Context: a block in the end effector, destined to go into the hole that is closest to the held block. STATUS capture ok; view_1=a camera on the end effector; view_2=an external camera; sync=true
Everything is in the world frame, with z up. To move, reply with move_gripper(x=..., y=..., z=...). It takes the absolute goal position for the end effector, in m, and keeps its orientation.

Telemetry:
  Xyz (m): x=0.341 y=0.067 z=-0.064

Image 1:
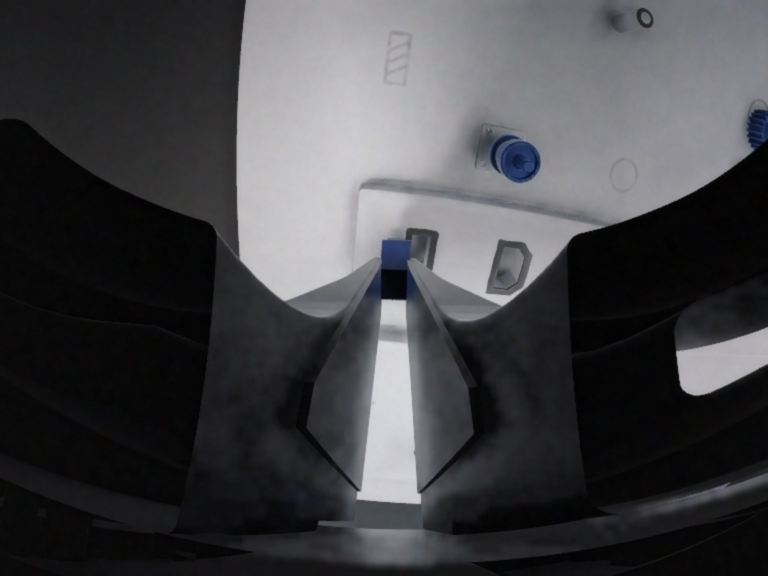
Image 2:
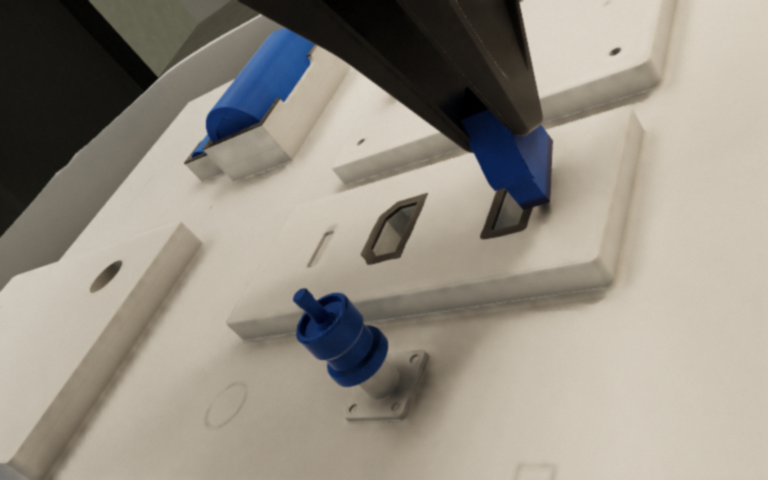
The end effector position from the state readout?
x=0.341 y=0.067 z=-0.064
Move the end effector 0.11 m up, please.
move_gripper(x=0.341, y=0.067, z=0.046)
